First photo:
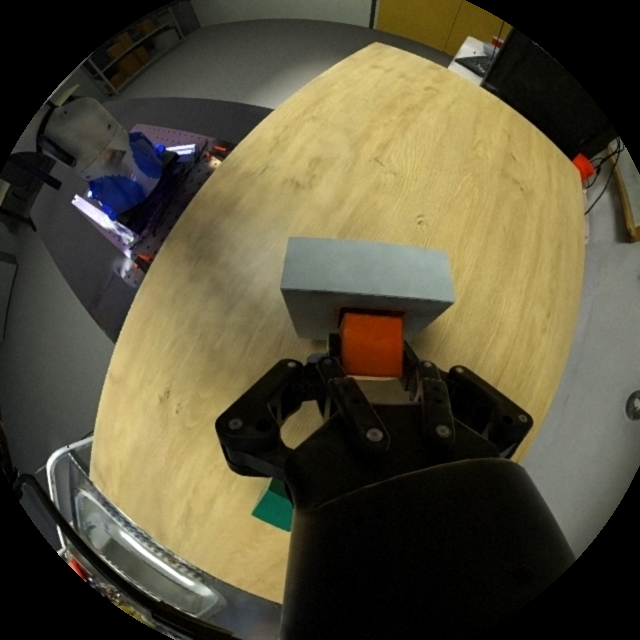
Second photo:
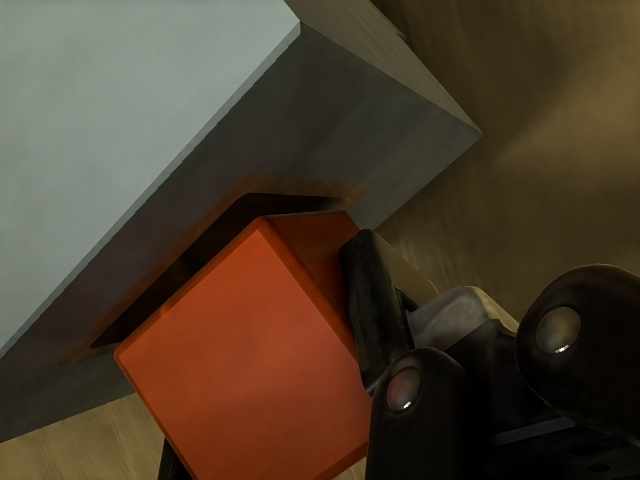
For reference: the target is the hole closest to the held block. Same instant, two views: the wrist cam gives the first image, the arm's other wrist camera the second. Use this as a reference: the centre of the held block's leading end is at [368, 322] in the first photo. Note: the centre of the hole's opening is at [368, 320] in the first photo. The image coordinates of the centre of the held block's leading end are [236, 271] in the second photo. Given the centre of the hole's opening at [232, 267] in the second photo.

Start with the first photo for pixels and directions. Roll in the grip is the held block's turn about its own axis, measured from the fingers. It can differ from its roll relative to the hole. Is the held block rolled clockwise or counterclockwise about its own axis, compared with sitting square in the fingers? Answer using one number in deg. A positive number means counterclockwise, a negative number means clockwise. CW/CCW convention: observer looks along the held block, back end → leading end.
-0.4
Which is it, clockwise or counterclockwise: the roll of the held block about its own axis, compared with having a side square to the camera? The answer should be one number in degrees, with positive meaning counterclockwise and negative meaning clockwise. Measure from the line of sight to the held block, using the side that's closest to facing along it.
-11.6
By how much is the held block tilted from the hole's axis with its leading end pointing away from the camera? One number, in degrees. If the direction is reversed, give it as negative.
-3.6
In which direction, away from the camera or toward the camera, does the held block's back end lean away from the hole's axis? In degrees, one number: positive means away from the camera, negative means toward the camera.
3.6
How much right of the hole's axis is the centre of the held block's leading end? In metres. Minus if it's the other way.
0.0002
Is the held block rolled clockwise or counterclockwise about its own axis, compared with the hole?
clockwise
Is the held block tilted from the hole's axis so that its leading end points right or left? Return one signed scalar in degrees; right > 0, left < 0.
1.2
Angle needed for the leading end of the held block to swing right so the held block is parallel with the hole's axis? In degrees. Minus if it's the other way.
-1.2
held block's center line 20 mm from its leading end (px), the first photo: [367, 350]
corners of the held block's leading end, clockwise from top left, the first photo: [344, 311], [404, 316], [387, 331], [338, 327]
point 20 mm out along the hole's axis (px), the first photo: [368, 348]
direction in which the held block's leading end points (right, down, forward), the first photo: [0.09, -0.96, 0.28]
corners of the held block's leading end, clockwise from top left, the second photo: [105, 351], [258, 210], [343, 206], [222, 312]
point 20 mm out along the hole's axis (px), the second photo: [290, 352]
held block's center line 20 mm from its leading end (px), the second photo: [297, 356]
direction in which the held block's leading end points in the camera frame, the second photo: [-0.59, -0.78, 0.18]
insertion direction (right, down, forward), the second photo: [-0.58, -0.78, 0.24]
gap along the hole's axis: 0.0013 m
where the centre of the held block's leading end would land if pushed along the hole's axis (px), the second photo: [233, 266]
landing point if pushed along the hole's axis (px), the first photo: [368, 320]
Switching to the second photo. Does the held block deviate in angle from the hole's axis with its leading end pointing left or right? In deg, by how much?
left, 1.3°
